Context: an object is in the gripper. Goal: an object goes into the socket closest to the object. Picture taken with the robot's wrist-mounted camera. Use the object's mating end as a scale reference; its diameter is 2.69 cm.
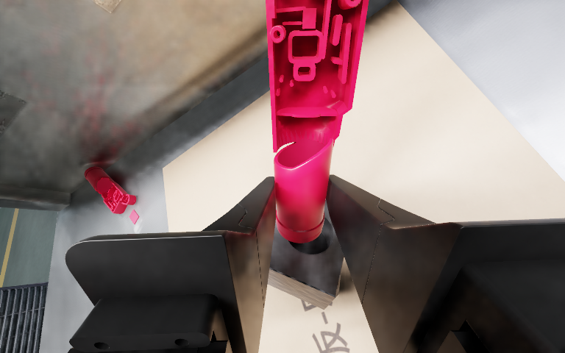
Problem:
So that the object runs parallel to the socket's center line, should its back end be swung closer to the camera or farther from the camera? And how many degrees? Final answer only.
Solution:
11° closer
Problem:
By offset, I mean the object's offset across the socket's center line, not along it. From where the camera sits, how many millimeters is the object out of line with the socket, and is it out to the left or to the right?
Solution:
6 mm, to the left
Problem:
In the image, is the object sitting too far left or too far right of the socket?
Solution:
Left
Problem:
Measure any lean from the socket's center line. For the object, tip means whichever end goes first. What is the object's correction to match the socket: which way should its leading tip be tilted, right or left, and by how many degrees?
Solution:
Left, 6 degrees
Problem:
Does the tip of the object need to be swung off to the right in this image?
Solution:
No.
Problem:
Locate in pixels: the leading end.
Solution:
(299, 225)
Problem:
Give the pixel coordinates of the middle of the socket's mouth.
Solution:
(309, 230)
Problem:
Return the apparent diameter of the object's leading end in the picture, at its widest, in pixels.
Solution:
45
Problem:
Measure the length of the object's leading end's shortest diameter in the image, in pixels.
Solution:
35
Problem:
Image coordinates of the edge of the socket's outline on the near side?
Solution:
(304, 253)
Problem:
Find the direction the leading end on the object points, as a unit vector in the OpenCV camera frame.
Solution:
[0.02, 0.81, 0.59]
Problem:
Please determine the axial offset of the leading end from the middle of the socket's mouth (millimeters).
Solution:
6
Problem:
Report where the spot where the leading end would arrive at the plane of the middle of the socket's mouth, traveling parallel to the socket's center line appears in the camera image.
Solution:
(298, 230)
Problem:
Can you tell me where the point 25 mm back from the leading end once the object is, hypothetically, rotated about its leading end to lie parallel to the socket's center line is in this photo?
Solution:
(304, 199)
